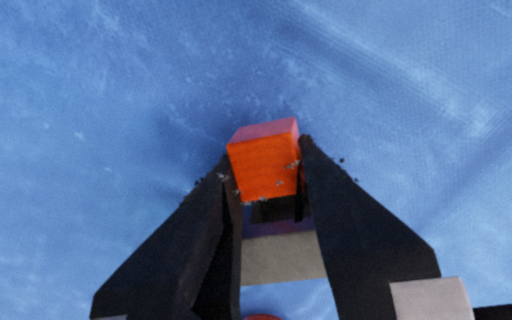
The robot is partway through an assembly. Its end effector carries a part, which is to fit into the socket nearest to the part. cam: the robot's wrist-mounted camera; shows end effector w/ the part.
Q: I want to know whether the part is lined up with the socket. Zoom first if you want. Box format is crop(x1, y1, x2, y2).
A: crop(170, 100, 380, 310)
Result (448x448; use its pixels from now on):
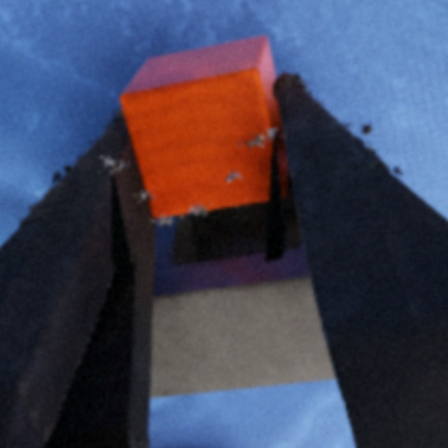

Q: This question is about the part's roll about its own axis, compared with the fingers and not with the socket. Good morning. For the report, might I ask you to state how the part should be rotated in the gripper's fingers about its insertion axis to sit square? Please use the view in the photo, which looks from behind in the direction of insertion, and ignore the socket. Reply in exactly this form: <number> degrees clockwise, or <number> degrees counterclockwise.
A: 3 degrees counterclockwise

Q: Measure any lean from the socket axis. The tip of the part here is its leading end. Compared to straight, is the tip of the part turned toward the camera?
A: Yes

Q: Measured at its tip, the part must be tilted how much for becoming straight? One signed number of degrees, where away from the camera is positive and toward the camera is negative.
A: +13°

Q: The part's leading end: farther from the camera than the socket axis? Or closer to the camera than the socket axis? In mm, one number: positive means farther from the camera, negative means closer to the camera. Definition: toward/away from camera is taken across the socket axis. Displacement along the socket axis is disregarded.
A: -7.0

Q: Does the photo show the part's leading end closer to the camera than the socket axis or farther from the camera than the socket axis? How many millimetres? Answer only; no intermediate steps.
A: Closer, 7.0 mm
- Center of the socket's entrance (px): (237, 215)
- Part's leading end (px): (226, 182)
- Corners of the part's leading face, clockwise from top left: (174, 168), (292, 148), (287, 199), (152, 220)
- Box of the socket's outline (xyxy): [169, 168, 301, 266]
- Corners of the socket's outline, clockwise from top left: (182, 186), (299, 168), (301, 248), (169, 266)
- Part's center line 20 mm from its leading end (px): (202, 86)
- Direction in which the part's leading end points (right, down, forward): [0.24, 0.92, 0.30]

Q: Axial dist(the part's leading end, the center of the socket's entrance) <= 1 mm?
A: No
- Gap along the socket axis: 13.7 mm
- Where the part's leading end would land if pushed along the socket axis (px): (241, 235)
